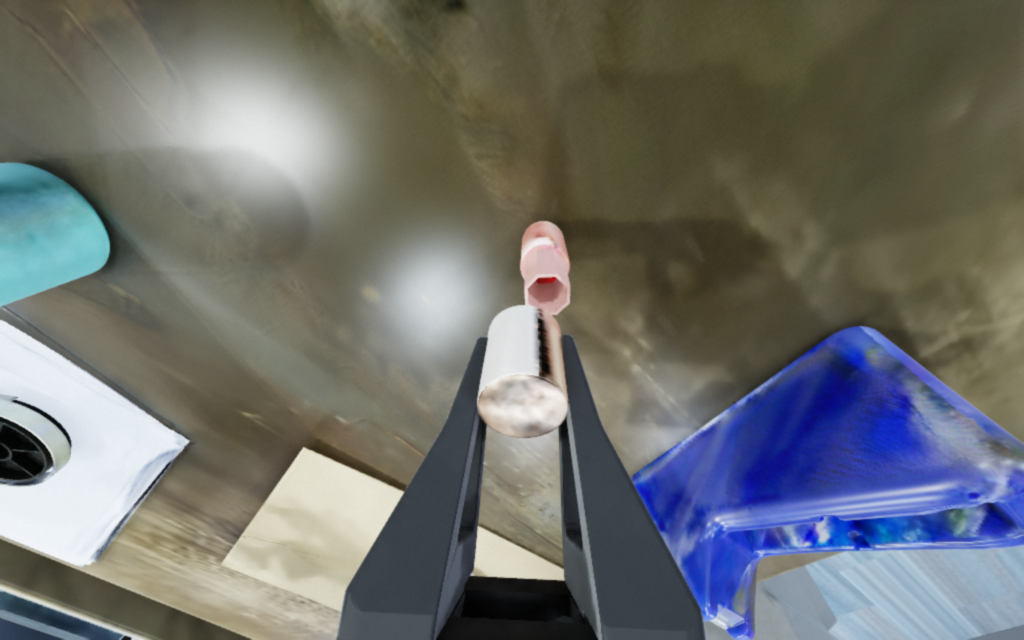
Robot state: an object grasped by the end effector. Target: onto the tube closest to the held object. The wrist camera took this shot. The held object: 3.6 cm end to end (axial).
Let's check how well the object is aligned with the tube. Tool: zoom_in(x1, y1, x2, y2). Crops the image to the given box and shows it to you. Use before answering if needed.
zoom_in(390, 260, 610, 480)
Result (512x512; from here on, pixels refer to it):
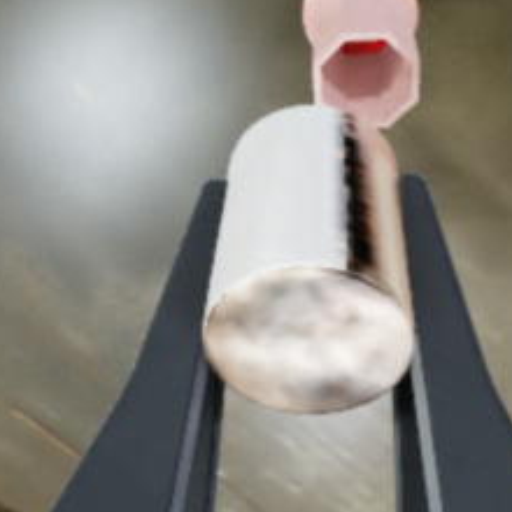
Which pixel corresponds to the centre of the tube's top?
(365, 82)
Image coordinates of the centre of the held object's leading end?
(313, 174)
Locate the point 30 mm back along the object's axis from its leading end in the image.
(309, 312)
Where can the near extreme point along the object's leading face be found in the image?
(309, 102)
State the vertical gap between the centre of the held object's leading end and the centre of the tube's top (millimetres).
30.2 mm
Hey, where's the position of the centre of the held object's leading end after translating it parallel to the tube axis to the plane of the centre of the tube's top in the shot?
(316, 89)
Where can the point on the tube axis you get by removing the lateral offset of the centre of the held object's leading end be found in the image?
(372, 165)
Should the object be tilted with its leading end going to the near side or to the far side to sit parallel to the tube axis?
far side
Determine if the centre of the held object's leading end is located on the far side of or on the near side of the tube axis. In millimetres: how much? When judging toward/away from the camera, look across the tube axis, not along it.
far side, 1.3 mm
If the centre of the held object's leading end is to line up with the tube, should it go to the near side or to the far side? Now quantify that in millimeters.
near side, 1.3 mm
